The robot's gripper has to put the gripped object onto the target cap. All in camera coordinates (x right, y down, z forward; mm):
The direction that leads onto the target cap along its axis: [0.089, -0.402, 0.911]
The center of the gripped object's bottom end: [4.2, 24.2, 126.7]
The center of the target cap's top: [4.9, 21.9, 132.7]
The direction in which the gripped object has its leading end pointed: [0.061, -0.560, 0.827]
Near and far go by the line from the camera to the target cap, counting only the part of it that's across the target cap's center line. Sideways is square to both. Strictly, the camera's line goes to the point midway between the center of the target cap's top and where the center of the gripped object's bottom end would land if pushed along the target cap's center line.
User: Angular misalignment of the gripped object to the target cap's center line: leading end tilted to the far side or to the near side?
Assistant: Near side
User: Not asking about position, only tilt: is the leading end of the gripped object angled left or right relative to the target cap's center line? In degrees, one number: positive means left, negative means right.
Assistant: 2.2
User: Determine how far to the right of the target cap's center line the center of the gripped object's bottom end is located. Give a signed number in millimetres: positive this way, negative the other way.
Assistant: 0
